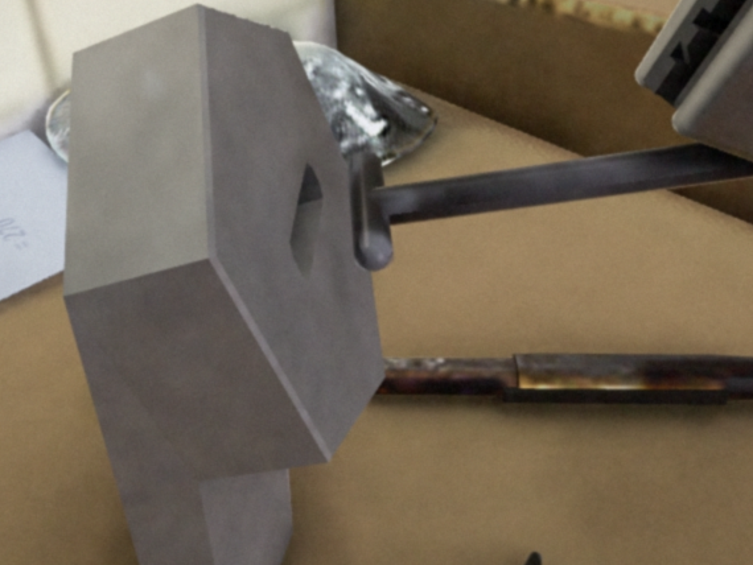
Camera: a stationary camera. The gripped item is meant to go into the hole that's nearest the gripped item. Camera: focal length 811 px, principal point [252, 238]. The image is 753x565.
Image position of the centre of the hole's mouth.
[307, 218]
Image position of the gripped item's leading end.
[350, 211]
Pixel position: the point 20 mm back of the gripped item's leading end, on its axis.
[512, 189]
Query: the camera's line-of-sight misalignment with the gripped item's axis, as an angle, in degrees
87
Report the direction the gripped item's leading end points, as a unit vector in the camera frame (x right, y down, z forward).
[-0.98, 0.13, 0.17]
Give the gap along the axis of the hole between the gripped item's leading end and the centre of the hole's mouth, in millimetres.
6.9
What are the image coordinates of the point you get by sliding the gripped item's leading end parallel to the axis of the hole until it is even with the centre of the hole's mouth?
[301, 224]
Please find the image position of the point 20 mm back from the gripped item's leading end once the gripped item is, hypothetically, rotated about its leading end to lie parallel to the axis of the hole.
[510, 168]
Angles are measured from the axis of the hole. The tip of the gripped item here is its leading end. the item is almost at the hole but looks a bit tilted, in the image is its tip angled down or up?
its tip is angled up.
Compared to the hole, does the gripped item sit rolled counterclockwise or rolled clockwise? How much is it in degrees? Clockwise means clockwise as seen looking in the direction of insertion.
9° counterclockwise
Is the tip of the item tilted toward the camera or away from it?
toward
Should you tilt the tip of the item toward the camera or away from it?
away
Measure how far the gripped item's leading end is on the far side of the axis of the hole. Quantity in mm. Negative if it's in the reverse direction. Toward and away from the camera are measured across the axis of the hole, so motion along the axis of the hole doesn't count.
-3.4
